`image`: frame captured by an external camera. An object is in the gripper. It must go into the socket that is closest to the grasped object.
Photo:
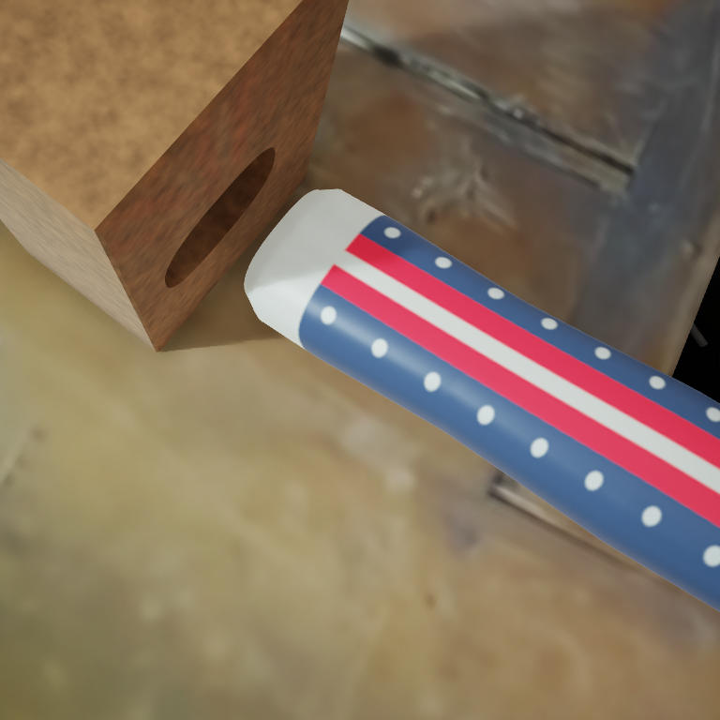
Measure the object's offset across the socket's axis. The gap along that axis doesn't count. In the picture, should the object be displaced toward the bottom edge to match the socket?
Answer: Yes

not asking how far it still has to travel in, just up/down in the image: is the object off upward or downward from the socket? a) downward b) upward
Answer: b

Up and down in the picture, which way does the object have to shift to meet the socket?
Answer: Down

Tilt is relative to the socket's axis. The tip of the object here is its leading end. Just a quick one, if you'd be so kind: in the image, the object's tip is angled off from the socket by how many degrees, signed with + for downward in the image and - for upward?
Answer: +6°

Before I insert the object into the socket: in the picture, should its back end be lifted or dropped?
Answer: Dropped

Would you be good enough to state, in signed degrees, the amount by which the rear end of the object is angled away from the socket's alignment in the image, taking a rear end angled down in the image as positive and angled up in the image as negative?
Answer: -6°

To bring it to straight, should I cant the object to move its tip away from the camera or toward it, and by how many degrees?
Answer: Tip toward the camera, 19°
